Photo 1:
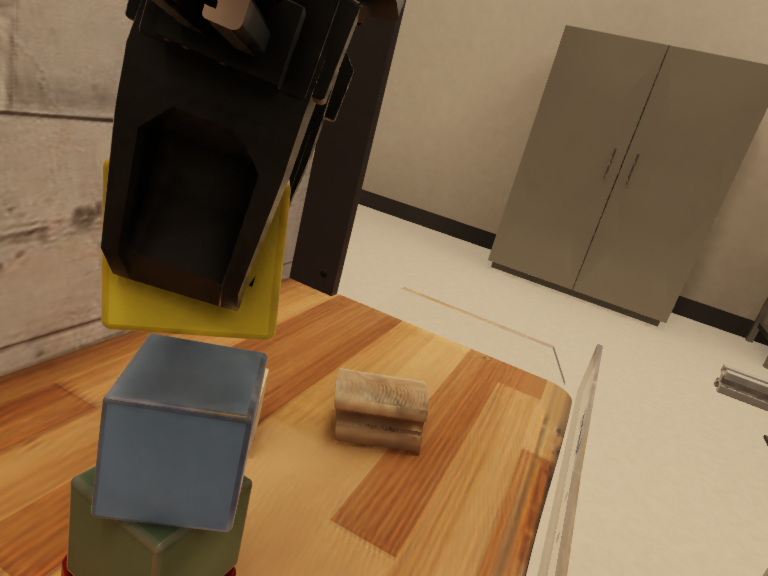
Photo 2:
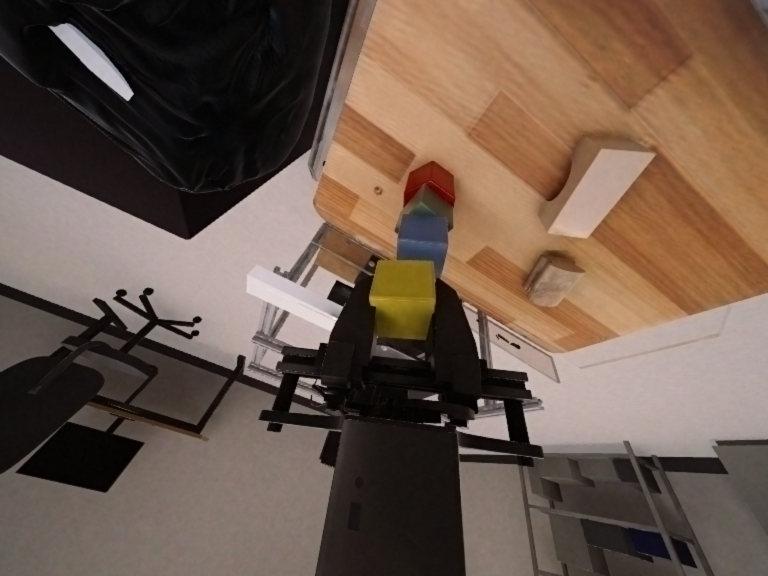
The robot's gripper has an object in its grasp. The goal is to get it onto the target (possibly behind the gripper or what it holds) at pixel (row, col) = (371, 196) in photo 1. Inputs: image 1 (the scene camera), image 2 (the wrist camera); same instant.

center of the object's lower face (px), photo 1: (201,309)
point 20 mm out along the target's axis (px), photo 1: (208,289)
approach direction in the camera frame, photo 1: [-0.24, 0.91, 0.33]
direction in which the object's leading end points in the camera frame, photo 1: [-0.15, 0.95, 0.28]
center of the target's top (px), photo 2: (419,261)
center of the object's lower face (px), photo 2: (405,280)
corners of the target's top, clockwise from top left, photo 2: (396,238), (449,244), (440,281), (395,275)
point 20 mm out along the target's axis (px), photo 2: (416,284)
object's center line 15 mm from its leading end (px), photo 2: (403,299)
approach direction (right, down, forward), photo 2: [0.21, -0.72, 0.66]
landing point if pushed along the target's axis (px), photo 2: (410,260)
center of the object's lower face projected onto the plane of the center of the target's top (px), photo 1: (190,385)
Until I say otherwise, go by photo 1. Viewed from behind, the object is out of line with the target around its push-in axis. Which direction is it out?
Counterclockwise
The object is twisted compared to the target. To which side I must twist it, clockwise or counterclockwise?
Clockwise
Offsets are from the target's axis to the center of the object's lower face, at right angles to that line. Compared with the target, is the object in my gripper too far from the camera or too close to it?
It's too close to the camera.
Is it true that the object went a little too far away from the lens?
No
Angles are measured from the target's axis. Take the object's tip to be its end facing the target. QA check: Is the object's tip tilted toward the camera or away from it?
The tip is tilted 5° toward the camera.
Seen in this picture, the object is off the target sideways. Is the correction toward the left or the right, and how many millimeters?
Toward the right, 0.8 mm
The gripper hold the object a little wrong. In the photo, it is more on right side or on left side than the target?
Left side
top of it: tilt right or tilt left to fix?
right
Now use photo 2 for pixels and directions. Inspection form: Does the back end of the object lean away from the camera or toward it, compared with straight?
The back end leans 5° toward the camera.
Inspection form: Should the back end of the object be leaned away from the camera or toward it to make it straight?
The back end should be leaned 5° away from the camera.
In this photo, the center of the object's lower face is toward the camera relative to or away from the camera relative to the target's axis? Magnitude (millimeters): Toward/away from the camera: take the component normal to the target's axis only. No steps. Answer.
0.5 mm away
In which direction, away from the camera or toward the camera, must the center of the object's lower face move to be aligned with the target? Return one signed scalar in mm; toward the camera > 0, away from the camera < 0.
0.5
